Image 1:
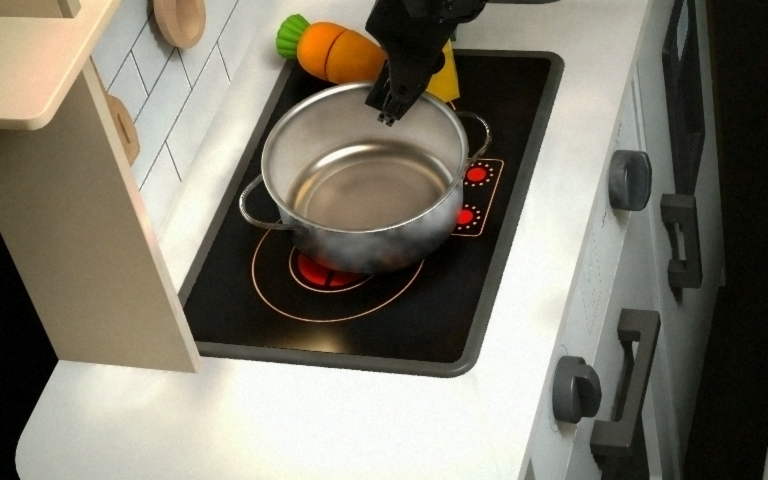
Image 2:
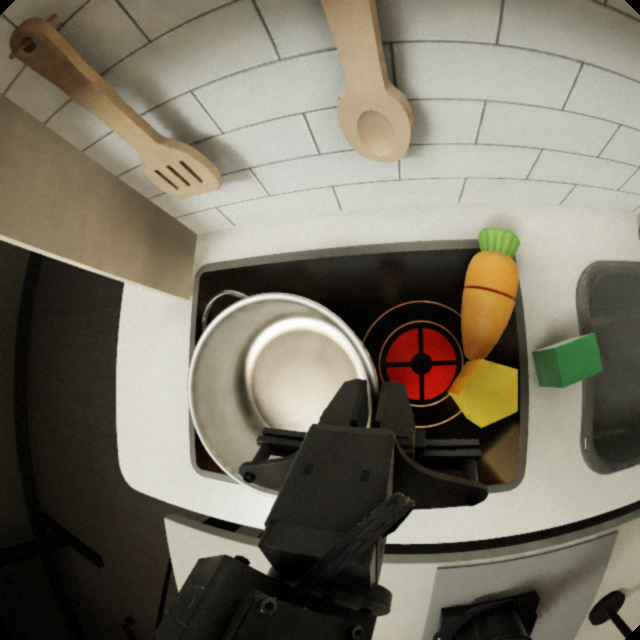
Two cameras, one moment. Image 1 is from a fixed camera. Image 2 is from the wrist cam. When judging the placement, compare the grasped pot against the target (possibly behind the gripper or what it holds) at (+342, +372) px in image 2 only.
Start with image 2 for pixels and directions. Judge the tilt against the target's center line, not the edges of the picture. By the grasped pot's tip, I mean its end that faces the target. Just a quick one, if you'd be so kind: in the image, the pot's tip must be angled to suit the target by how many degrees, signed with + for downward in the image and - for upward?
+6°
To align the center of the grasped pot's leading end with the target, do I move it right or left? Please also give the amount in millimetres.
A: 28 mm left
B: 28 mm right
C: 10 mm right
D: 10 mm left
B
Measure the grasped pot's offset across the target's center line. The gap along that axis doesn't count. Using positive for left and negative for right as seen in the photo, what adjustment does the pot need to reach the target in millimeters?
-28 mm
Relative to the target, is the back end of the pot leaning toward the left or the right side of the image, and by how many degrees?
Toward the left side, 3 degrees
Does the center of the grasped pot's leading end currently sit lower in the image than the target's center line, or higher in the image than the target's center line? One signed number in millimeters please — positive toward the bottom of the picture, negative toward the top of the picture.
11
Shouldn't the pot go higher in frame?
Yes
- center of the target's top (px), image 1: (371, 190)
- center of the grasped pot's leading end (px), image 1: (373, 211)
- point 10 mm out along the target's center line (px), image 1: (368, 179)
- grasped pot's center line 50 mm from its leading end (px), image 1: (364, 155)
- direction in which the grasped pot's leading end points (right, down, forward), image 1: [0.10, 0.64, 0.76]
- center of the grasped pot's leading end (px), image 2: (302, 388)
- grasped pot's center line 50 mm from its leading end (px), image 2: (270, 401)
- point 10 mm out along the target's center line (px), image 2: (340, 372)
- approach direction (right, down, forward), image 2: [0.25, 0.17, 0.95]
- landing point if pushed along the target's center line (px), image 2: (306, 387)
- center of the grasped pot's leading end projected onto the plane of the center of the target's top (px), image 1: (376, 223)
